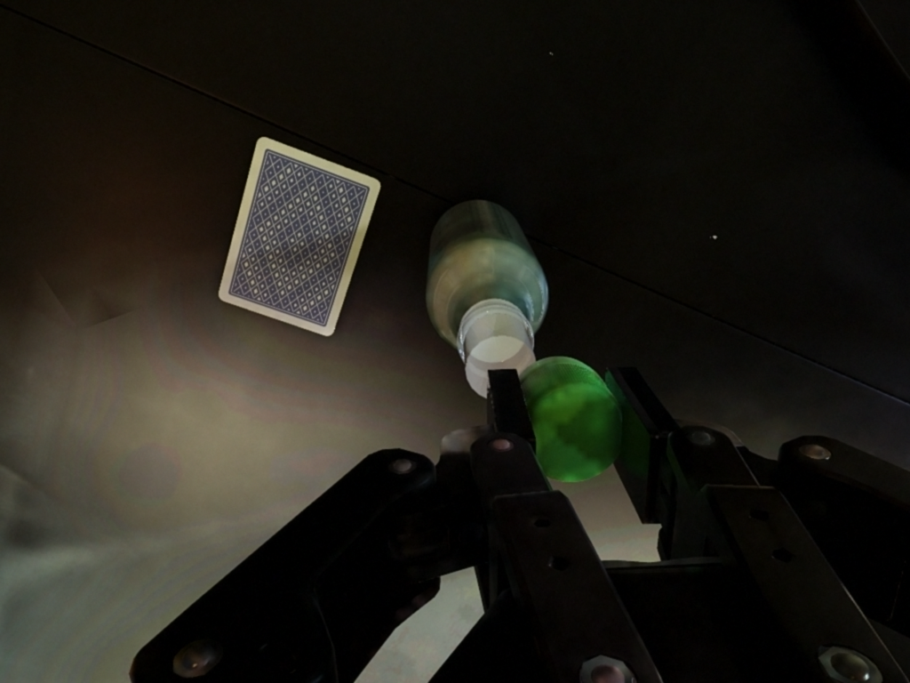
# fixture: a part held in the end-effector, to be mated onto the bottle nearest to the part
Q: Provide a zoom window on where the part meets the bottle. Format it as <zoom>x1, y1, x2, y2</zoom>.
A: <zoom>400, 250, 680, 530</zoom>
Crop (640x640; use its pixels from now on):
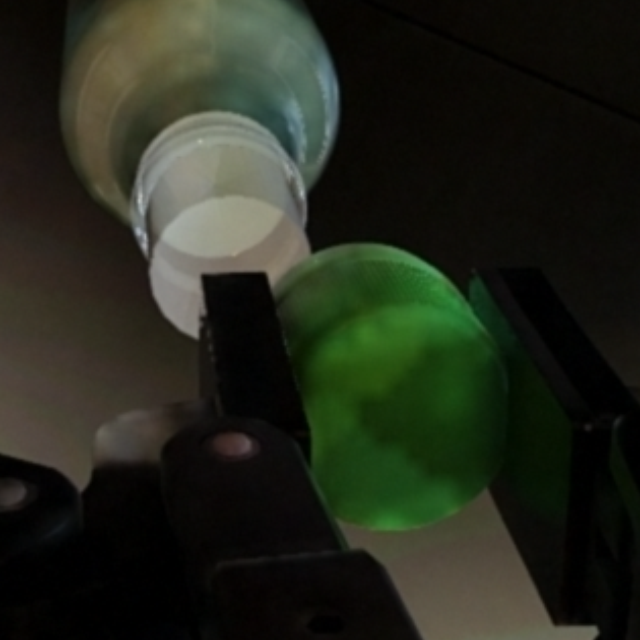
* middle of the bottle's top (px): (230, 272)
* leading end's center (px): (357, 346)
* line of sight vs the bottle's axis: 24°
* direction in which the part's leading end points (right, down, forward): [-0.02, -0.24, 0.97]
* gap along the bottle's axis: 21.0 mm
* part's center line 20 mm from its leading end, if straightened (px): (387, 433)
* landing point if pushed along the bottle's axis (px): (332, 273)
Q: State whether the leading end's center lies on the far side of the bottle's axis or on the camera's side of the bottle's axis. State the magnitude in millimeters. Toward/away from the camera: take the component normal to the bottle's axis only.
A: far side, 3.8 mm
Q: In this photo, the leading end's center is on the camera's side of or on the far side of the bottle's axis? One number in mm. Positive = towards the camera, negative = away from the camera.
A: -3.8
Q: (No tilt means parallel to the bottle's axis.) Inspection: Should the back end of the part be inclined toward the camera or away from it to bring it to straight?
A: The back end should be inclined 7° away from the camera.
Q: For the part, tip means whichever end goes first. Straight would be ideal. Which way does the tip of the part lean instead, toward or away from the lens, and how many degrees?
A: Away from the lens, 7°
